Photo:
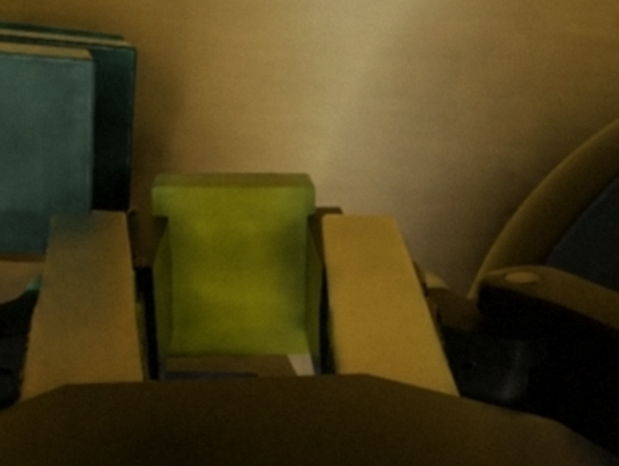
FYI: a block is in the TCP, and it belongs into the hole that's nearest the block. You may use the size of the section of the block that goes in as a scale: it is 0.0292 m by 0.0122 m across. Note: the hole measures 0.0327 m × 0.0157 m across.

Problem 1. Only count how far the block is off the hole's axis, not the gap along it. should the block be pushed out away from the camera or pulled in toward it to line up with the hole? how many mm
pulled in toward the camera, 10 mm

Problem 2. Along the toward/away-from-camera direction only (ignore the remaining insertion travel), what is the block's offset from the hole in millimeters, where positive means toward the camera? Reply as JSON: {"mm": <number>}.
{"mm": -10}

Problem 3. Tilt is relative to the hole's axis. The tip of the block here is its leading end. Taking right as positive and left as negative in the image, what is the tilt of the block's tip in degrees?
5°

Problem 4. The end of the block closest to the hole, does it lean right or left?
It leans right.

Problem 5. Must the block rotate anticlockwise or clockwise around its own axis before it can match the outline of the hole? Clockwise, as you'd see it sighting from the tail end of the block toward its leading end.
anticlockwise

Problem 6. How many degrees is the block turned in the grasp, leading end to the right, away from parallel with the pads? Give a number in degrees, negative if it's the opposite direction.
0

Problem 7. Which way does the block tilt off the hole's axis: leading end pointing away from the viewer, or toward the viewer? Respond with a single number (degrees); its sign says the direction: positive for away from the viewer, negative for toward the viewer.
0

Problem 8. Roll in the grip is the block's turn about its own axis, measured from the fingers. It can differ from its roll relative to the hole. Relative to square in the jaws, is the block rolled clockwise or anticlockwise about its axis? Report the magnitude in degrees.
0 degrees

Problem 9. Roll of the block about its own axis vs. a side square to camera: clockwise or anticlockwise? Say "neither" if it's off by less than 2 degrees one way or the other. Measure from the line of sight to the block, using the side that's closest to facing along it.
neither

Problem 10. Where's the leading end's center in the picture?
(234, 347)

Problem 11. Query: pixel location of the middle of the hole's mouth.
(178, 387)

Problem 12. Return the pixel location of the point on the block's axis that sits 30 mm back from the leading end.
(232, 193)

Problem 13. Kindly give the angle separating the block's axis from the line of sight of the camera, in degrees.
69 degrees

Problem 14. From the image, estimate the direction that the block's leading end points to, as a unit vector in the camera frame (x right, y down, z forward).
[0.00, 0.93, 0.36]

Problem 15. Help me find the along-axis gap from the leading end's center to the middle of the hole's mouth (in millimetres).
5 mm

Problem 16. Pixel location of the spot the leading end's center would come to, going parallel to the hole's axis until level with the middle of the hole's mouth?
(233, 370)

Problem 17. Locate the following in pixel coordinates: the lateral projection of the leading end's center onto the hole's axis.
(179, 364)
